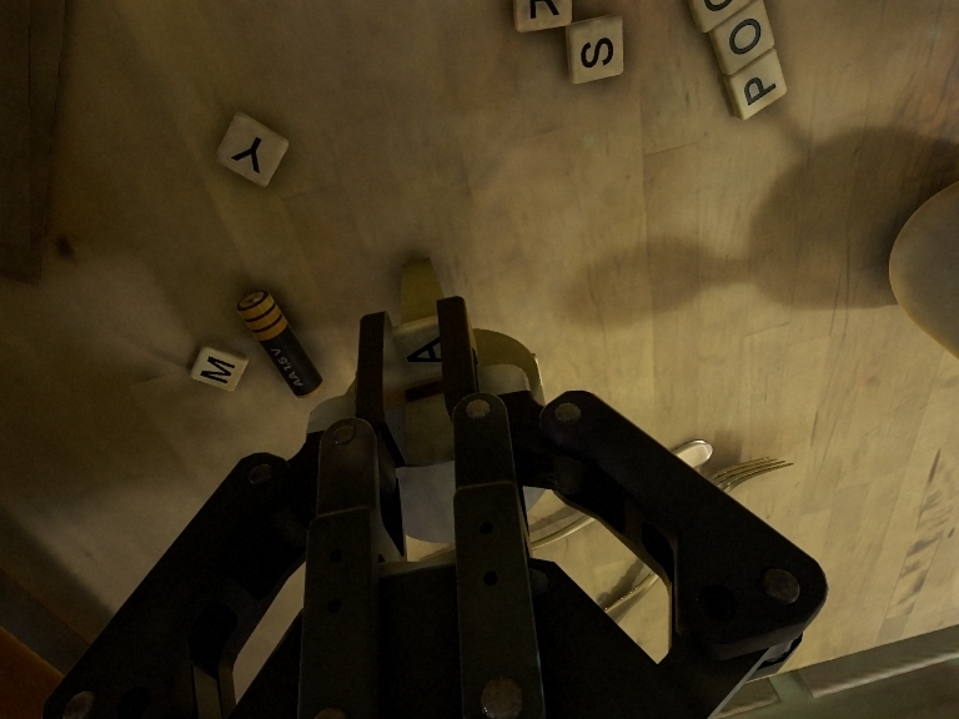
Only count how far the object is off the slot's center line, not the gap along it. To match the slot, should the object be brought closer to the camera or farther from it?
Closer

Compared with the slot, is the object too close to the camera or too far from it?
Too far

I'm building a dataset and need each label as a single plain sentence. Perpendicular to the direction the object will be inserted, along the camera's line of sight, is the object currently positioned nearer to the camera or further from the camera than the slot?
It is positioned further from the camera.

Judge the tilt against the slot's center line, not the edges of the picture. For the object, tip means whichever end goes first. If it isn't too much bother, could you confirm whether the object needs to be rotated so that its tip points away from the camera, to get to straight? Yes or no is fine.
No

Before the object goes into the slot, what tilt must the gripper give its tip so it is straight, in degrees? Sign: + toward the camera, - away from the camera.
+6°

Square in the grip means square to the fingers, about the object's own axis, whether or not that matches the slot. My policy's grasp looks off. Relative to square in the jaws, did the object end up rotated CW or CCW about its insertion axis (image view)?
CCW
